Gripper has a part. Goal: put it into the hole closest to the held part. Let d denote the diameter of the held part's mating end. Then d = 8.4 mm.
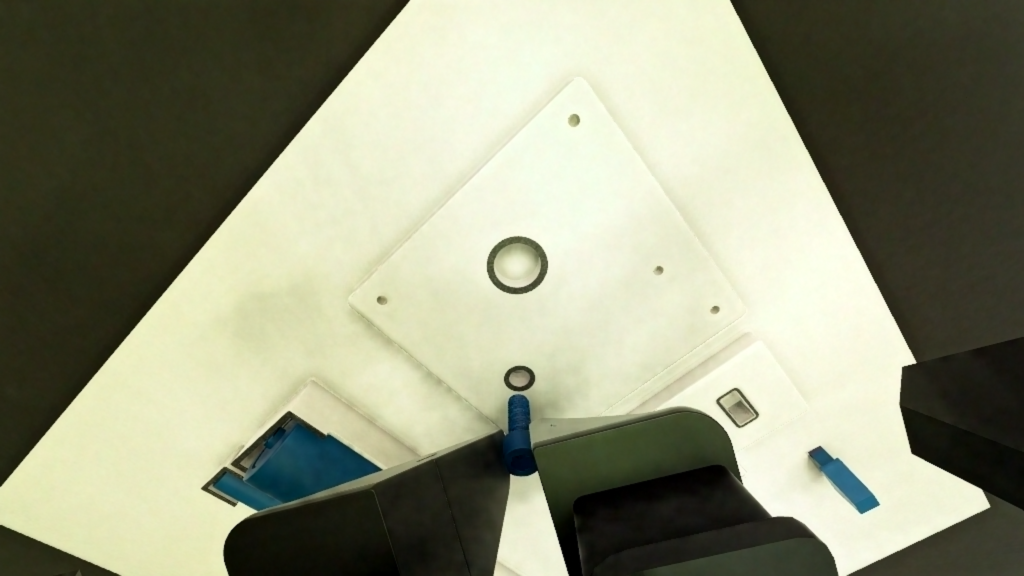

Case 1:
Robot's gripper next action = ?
Shift the part 1.4 mm right and 3.8 mm toward the camera. Then slide it straight in.
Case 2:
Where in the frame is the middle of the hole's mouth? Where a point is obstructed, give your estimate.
[519, 378]
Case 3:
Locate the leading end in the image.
[518, 402]
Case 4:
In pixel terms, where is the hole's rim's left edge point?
[509, 379]
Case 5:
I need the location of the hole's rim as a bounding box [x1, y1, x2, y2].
[508, 369, 530, 387]
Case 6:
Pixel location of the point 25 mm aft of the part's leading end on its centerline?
[522, 453]
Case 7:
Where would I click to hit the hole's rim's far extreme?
[520, 387]
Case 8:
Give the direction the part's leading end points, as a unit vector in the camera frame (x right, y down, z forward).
[-0.03, -0.38, 0.92]
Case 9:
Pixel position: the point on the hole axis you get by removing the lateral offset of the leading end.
[521, 394]
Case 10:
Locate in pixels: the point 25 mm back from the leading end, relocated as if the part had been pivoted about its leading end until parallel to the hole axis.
[523, 453]
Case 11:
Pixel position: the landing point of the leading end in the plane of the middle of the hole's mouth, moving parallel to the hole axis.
[517, 386]
